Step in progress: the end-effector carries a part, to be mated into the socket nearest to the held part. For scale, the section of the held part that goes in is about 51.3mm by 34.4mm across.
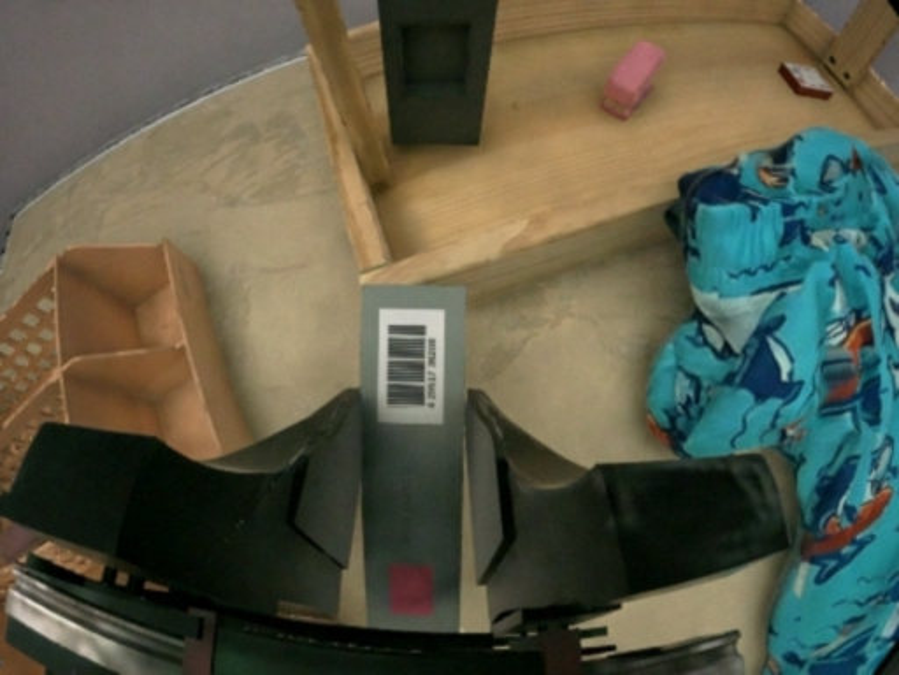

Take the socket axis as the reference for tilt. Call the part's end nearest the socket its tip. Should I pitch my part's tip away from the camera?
Yes.
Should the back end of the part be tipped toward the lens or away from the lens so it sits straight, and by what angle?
Toward the lens, 14°
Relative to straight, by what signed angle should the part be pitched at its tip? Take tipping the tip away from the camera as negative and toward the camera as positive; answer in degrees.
-14°
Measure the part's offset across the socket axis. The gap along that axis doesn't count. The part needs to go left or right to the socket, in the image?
Right
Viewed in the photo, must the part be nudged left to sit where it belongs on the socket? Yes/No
No
